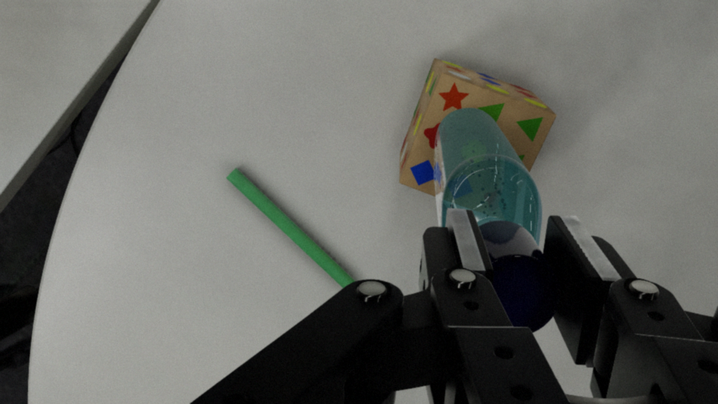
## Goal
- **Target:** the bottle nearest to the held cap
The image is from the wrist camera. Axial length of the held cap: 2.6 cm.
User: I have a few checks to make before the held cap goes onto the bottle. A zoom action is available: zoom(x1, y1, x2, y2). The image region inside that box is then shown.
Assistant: zoom(400, 200, 560, 360)
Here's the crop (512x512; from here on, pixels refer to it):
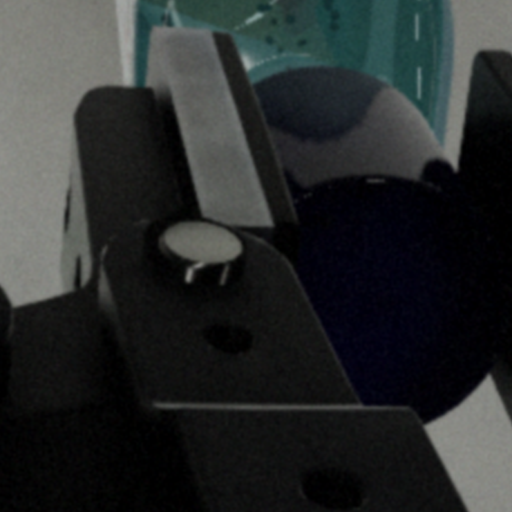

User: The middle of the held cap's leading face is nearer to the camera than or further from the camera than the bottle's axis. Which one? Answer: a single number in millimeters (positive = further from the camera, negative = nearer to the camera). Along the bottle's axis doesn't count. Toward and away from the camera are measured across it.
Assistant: 0

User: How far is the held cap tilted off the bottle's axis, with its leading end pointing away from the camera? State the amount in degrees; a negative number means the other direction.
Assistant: 2

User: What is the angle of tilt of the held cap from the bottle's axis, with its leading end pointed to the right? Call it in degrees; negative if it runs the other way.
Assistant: -1
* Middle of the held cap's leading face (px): (315, 180)
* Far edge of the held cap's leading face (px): (347, 286)
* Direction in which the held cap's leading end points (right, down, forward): [0.08, -0.31, 0.95]
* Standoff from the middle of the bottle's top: 9 mm
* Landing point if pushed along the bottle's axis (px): (302, 138)
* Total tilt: 2 degrees
